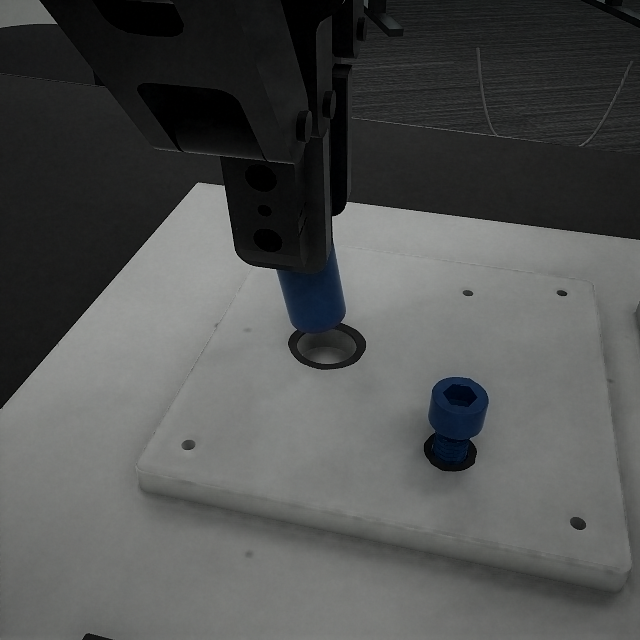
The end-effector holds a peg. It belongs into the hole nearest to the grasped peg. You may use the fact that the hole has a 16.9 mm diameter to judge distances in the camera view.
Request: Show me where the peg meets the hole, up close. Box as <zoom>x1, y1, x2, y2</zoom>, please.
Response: <zoom>250, 260, 400, 410</zoom>
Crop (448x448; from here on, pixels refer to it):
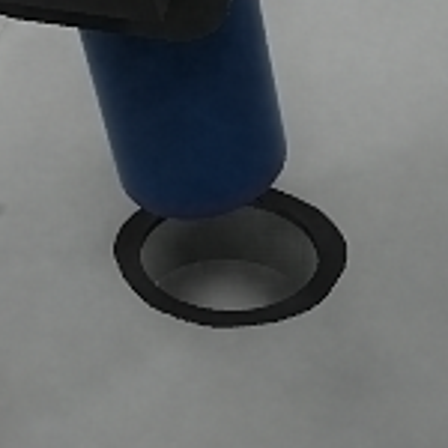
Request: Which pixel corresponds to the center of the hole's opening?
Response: (229, 251)
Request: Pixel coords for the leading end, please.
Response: (202, 161)
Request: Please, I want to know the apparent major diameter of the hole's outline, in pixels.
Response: 178
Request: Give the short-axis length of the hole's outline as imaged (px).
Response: 113
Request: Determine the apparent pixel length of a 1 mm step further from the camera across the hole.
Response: 6.6
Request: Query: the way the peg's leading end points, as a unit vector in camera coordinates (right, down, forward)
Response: [0.16, 0.70, 0.70]
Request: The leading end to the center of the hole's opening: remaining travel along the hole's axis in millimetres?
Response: 10 mm
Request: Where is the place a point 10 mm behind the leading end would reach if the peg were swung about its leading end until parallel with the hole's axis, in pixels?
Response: (204, 72)
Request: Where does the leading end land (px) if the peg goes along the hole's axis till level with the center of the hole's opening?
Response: (200, 242)
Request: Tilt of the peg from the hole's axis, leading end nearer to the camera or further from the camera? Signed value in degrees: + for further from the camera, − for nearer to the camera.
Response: 8
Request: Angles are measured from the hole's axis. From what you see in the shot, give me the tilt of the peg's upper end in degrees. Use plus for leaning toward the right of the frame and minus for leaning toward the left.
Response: -10°
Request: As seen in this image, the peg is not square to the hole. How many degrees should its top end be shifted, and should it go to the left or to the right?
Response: 10 degrees, to the right
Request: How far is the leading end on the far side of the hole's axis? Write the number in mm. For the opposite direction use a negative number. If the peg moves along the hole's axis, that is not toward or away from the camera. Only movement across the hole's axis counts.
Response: 1
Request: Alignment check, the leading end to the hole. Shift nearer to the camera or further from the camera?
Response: nearer
